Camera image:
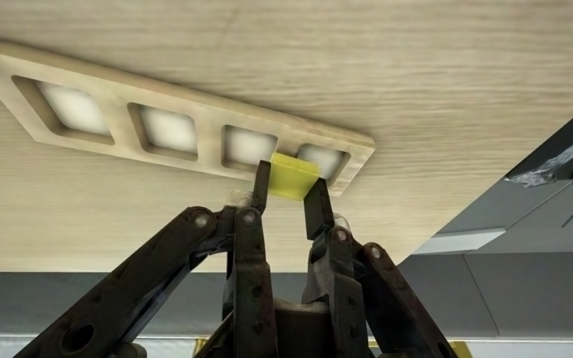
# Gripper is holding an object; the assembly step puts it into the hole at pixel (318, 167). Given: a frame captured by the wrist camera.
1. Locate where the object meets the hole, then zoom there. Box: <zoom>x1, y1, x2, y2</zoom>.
<zoom>170, 50, 380, 260</zoom>
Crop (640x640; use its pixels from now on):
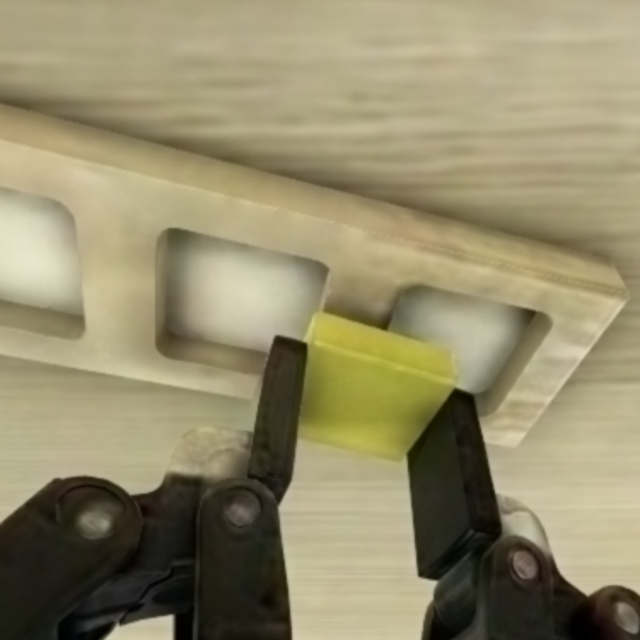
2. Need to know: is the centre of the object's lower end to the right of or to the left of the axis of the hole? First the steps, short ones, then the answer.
Leading end at (361, 375), hole at (453, 358)
Gap along the axis ≈ 5.8 mm
Pushed straight in, it lands at (361, 358)
Its miss has a component of 91.1 px to the left
Scale that way ≈ 4.24 px/mm
Offset = 91.1 / 4.24 = 21.5 mm
Answer: Left
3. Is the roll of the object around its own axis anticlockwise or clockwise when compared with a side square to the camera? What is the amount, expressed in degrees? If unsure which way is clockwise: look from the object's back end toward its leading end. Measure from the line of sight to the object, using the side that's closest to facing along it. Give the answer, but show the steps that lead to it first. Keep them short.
Across its leading end, its midline runs from (295, 357) to (424, 392)
Square to the camera, that would run from (293, 375) to (431, 375)
So it's rolled about 22° clockwise
Answer: Clockwise, 22°
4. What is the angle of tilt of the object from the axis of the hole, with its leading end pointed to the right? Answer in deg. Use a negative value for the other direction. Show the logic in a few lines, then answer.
Leading end at (361, 375)
10 mm back along its center line: (362, 407)
If it were straight, that would be at (362, 407)
The difference has a component of 0.1 px to the right
At about 4.58 px/mm, that's 0.1 / 4.58 = 0.0 mm
Its back end leans asin(0.0 / 10) = 0° that way
Answer: 0
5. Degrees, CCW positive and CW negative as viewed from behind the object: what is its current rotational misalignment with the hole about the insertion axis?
-6°
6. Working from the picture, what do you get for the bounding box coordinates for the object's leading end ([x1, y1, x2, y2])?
[278, 307, 453, 430]
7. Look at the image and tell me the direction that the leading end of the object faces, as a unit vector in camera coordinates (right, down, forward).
[0.01, -0.72, 0.70]
